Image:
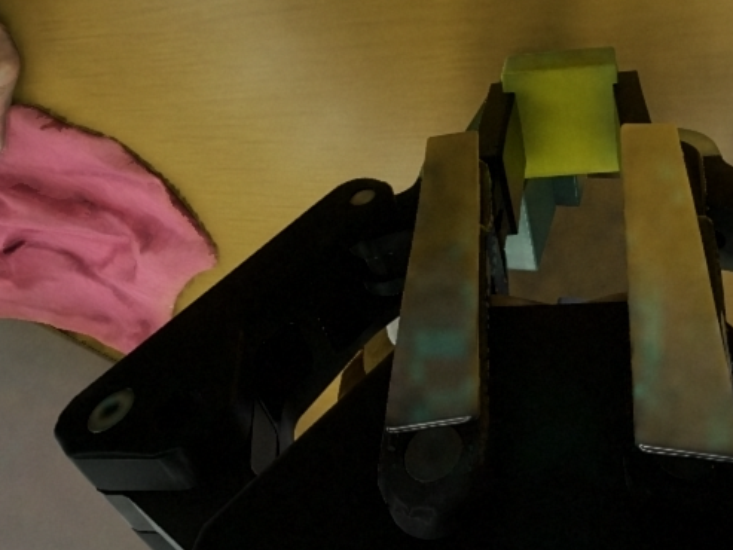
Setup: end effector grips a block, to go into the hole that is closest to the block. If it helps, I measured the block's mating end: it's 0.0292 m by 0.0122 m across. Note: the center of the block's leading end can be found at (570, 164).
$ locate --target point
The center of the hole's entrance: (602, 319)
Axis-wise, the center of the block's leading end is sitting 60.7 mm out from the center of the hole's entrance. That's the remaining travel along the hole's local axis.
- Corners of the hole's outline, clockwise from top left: (558, 295), (654, 305), (650, 346), (548, 332)
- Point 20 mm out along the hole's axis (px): (596, 275)
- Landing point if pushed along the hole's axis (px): (591, 313)
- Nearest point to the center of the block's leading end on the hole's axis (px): (582, 169)

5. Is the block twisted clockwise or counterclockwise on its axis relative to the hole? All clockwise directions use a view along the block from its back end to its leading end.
Counterclockwise

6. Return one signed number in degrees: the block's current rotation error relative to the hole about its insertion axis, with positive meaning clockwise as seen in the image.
-10.9

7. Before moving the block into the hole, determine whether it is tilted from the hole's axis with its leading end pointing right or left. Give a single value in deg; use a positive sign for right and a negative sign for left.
-1.0

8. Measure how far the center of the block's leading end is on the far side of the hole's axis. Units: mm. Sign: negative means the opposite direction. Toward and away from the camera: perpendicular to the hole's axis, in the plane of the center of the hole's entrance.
2.9

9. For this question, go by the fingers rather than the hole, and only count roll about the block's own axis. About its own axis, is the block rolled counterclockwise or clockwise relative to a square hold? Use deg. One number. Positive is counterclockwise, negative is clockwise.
-1.2

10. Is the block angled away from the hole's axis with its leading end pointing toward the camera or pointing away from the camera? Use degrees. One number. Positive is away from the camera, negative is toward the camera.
-0.6
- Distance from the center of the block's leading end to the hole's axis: 4.4 mm
